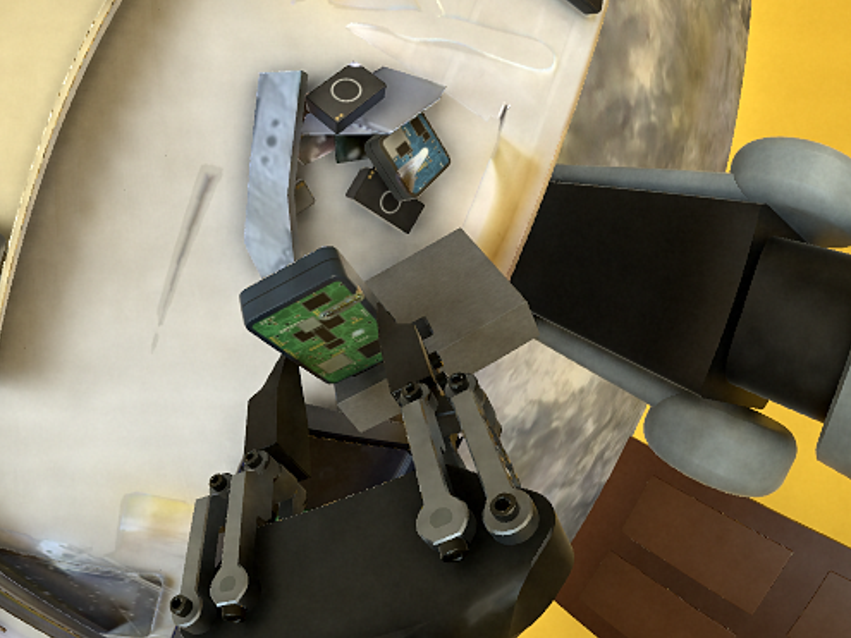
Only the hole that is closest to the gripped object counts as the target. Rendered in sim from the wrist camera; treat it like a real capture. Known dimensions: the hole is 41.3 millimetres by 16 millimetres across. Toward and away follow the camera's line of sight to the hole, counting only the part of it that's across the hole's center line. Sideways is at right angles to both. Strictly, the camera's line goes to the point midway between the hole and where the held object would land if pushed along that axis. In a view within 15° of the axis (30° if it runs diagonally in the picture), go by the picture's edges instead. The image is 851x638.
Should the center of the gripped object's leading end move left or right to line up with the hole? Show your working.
Leading end at (364, 355), hole at (389, 346)
Gap along the axis ≈ 4.0 mm
Pushed straight in, it lands at (368, 361)
Its miss has a component of 25.9 px left
Scale that way ≈ 2.21 px/mm
Offset = 25.9 / 2.21 = 11.7 mm
Answer: Right
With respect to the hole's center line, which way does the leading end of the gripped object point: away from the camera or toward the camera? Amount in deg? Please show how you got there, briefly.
If it were straight, the gripped object would be seen about 55° from end-on
It's seen about 30° from end-on
Its rear end leans 55 - 30 = 25° toward the camera, so its leading end points away from the camera
Answer: 25° away
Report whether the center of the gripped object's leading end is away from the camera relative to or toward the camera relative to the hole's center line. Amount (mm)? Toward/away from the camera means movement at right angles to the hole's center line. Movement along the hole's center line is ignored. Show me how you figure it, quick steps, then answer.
Leading end at (364, 355), hole at (389, 346)
Gap along the axis ≈ 4.0 mm
Pushed straight in, it lands at (368, 361)
Its miss has a component of 0.5 px toward the camera
Scale that way ≈ 1.3 px/mm
Offset = 0.5 / 1.3 = 0.4 mm
Answer: 0.4 mm toward
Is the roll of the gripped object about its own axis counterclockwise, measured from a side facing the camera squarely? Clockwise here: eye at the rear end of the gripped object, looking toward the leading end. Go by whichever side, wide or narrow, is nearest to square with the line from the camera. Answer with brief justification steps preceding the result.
Across its leading end, its midline runs from (329, 372) to (400, 337)
Square to the camera, that would run from (337, 385) to (391, 325)
So it's rolled about 25° clockwise
Answer: No
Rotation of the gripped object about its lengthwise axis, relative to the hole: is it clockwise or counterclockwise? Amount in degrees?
3° clockwise
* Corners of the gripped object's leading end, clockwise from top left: (324, 359), (394, 323), (406, 350), (333, 386)
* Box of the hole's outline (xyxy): [347, 315, 434, 377]
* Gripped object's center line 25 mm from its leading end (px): (341, 335)
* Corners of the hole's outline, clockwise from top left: (347, 357), (425, 315), (434, 333), (352, 377)
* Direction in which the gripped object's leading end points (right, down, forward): [0.37, 0.54, 0.76]
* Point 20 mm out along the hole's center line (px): (369, 315)
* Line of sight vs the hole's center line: 54°
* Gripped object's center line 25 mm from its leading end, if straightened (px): (336, 315)
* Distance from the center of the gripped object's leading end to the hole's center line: 11.7 mm
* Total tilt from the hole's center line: 26°
